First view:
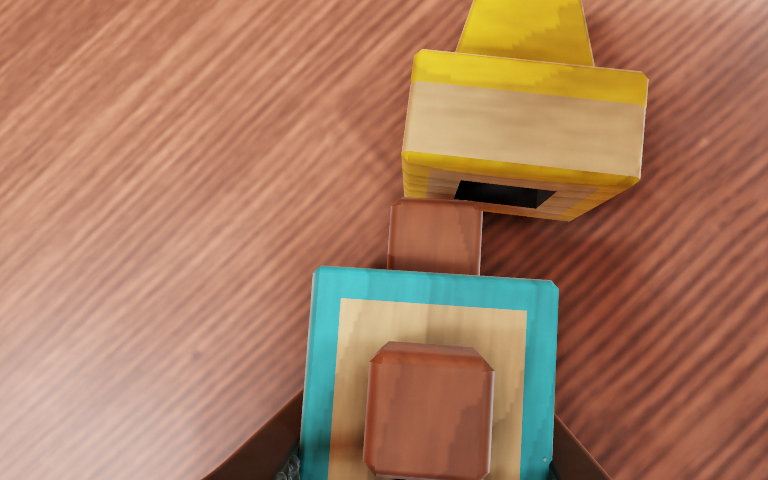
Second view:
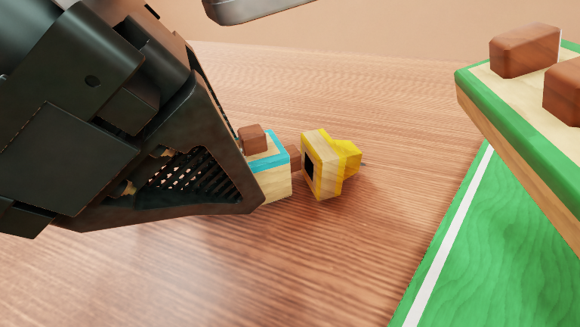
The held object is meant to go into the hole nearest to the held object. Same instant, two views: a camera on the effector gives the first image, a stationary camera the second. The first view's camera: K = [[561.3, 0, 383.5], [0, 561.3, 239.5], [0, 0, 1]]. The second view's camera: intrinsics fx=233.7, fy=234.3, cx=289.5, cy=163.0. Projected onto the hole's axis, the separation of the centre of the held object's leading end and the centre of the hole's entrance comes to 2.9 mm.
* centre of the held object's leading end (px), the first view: x=436, y=204
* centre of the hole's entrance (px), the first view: x=501, y=195
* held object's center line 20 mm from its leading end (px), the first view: x=428, y=333
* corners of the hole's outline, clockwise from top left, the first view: x=460, y=180, x=557, y=191, x=536, y=209, x=453, y=199
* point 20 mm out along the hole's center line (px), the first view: x=487, y=322
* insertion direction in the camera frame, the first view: [0.13, -0.98, 0.12]
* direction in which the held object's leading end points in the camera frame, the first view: [0.07, -0.99, 0.09]
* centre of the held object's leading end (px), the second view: x=298, y=156
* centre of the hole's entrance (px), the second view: x=308, y=166
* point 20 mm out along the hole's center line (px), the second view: x=277, y=174
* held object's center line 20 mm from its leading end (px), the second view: x=268, y=165
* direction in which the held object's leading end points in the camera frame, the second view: [0.93, -0.28, 0.26]
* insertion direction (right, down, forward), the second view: [0.95, -0.21, 0.23]
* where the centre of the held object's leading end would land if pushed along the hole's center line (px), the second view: x=302, y=155
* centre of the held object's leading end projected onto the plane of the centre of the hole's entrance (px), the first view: x=438, y=186
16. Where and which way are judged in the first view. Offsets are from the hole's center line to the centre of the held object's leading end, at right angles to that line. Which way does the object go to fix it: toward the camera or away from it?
Away from the camera, 2.0 mm.
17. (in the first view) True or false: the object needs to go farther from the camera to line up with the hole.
True
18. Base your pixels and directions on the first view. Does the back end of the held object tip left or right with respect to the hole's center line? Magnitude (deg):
3° right
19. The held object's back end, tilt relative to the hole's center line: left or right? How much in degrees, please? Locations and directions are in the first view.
3° right
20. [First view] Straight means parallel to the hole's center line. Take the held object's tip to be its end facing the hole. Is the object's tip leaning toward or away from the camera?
It's leaning toward the camera.
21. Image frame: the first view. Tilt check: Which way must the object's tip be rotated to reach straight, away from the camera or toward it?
The tip must be rotated 2° away from the camera.
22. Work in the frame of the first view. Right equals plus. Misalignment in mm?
-9.9 mm
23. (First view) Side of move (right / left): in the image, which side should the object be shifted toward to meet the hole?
Right
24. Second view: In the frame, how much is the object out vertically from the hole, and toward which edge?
7.5 mm, toward the top edge
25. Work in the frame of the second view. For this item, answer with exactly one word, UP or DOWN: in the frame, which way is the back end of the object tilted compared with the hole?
DOWN
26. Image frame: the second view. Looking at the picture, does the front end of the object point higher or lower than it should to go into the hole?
higher
